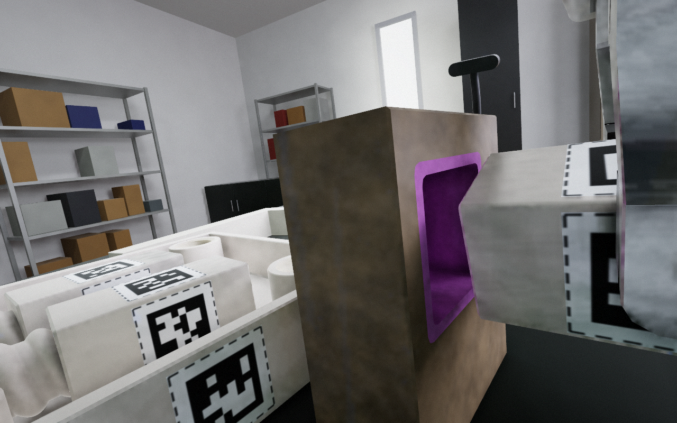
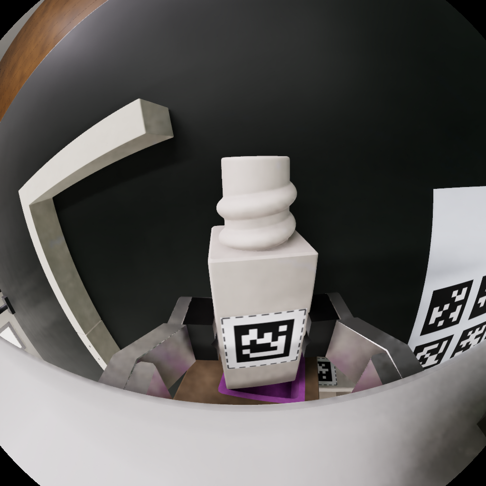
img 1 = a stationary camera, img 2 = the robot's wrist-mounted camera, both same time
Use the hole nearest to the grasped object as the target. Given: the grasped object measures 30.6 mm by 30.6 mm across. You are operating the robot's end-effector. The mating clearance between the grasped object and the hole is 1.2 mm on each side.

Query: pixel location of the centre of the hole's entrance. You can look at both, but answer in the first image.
x=458, y=235
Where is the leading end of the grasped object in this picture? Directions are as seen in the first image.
x=483, y=231
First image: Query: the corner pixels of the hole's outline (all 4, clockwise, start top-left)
x=421, y=176, x=477, y=162, x=483, y=276, x=433, y=328
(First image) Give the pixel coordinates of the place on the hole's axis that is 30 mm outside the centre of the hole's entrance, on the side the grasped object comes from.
x=623, y=246
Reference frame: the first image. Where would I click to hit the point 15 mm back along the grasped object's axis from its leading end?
x=557, y=233
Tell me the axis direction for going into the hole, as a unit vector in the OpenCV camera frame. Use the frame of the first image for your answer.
[-0.74, -0.01, 0.67]
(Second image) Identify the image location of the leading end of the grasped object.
x=256, y=360
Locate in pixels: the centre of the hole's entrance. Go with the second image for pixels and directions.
x=266, y=367
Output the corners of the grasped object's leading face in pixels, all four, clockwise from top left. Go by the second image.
x=224, y=341, x=280, y=335, x=295, y=381, x=226, y=390
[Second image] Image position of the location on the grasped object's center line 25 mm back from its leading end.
x=257, y=324
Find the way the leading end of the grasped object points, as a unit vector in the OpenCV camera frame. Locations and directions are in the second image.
[0.03, 0.93, 0.37]
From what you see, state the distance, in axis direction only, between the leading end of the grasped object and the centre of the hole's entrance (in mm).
4.3
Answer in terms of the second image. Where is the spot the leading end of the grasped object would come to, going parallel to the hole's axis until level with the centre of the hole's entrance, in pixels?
x=256, y=365
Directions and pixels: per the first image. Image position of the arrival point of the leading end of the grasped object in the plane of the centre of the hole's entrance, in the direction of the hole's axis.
x=465, y=230
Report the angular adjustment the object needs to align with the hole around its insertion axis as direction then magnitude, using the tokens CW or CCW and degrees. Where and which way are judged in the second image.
CW 17
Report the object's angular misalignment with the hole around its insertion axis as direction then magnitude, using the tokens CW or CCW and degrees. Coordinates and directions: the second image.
CCW 17
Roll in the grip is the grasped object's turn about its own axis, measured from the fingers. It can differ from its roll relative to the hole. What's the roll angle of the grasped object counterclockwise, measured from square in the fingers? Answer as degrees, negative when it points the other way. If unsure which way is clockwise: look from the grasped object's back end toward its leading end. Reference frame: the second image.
7
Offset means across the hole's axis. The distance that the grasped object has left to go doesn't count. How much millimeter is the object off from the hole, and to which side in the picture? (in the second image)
4.9 mm to the left
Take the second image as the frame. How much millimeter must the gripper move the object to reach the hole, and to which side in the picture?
4.9 mm to the right
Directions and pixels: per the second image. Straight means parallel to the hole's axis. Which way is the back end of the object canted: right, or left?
It's canted left.
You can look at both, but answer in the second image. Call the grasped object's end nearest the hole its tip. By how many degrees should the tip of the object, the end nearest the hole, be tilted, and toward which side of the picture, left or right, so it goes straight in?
4° to the left
